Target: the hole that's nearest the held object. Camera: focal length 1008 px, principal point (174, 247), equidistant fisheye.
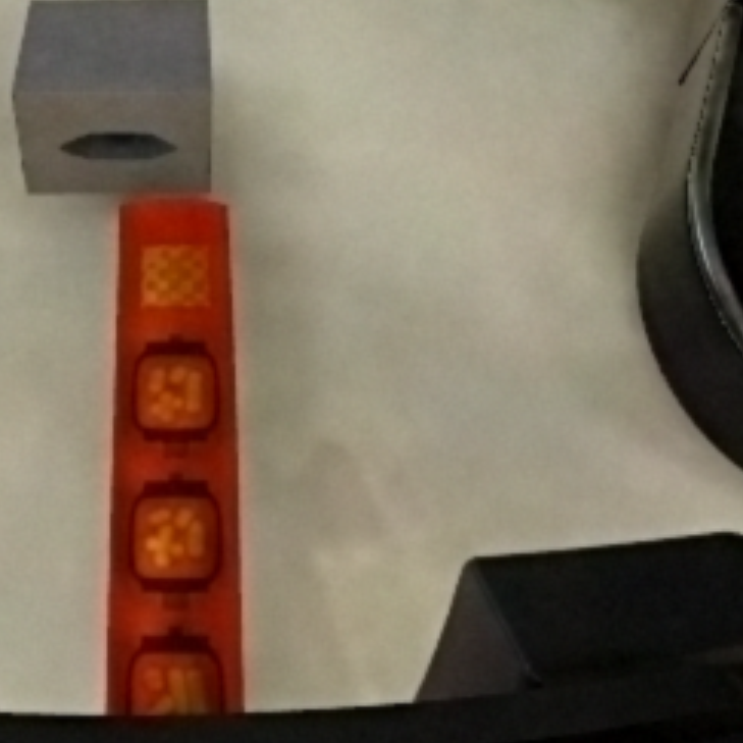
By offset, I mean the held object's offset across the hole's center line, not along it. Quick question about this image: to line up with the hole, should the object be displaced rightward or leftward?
It should be displaced leftward.
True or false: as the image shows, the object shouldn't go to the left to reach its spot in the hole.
False
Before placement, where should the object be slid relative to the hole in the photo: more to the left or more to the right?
It should be slid more to the left.
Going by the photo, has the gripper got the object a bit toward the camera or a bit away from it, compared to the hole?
A bit away from the camera, 8.6 mm.
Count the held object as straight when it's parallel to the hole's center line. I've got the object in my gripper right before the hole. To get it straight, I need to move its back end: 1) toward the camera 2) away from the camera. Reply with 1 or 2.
1
